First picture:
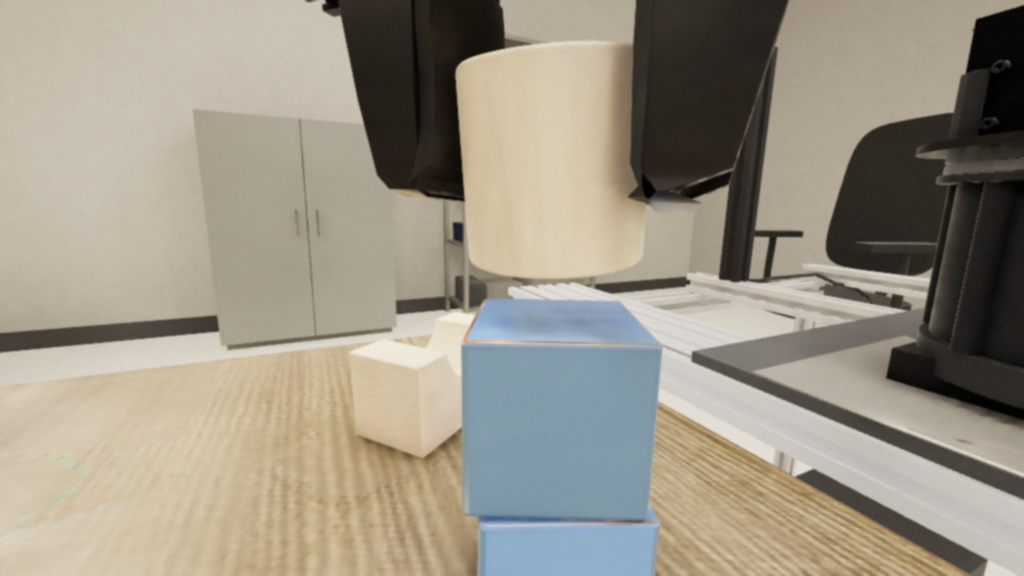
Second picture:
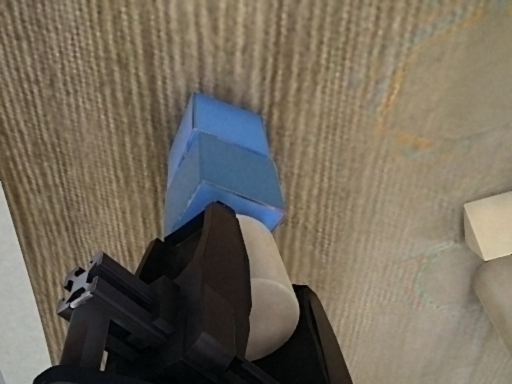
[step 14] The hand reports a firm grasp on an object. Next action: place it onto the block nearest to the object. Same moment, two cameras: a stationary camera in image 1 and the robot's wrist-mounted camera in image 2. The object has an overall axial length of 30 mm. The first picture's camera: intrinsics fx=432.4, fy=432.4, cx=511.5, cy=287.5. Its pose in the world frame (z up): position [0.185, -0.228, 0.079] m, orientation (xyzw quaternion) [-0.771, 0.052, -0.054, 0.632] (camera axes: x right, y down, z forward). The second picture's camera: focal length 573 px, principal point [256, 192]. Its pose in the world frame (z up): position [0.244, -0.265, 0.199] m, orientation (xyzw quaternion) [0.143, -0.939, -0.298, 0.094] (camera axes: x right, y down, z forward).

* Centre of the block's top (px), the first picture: [555, 316]
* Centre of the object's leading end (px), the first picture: [554, 254]
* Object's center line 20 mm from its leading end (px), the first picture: [553, 131]
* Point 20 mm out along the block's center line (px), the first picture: [559, 202]
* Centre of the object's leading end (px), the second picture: [227, 254]
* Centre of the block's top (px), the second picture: [223, 230]
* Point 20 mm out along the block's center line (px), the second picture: [226, 274]
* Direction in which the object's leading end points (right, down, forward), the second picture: [-0.20, -0.51, 0.84]
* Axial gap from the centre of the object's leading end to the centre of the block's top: 11.2 mm
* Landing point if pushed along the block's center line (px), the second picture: [225, 230]
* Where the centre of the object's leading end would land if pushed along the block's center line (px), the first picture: [552, 317]
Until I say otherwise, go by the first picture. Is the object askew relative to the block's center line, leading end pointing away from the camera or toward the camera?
Away
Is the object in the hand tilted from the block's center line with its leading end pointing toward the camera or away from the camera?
Away
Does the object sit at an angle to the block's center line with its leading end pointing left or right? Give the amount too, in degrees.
3° right
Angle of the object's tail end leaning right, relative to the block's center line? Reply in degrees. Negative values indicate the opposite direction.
-3
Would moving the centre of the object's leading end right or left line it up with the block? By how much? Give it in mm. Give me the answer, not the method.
0.6 mm right
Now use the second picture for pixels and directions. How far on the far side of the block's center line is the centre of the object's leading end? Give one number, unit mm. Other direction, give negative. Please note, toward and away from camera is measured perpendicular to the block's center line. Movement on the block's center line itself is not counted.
0.2
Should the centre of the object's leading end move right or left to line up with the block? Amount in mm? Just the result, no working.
0.6 mm left
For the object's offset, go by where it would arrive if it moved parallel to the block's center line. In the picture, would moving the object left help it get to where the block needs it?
Yes
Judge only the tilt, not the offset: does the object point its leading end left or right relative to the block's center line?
Left
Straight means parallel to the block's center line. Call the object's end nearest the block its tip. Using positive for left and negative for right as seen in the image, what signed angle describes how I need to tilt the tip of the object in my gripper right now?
-6°
